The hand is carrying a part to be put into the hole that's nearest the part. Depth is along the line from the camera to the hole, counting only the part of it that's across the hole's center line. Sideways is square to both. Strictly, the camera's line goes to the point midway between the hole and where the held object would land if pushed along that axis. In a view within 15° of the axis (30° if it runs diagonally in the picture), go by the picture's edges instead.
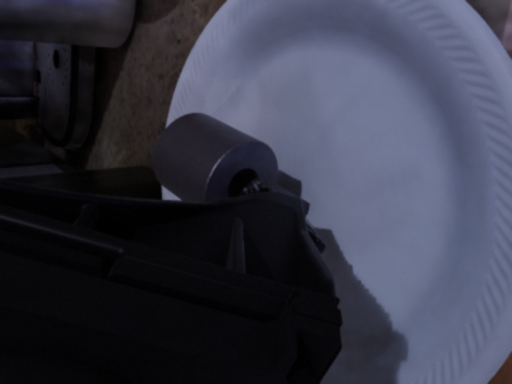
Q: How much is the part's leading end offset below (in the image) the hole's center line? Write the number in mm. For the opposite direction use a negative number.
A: 0.2

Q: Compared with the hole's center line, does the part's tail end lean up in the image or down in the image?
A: down

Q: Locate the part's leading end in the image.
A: (252, 192)

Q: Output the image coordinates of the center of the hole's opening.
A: (243, 186)

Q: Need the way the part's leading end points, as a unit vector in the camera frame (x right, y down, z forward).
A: [-0.55, -0.60, 0.58]

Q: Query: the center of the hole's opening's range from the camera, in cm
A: 18.8 cm

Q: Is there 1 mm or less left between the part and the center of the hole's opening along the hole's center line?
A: no

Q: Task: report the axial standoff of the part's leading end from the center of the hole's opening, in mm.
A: 6.1

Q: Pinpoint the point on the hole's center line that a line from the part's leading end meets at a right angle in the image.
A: (253, 192)

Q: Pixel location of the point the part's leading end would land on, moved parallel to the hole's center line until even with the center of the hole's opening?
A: (243, 186)
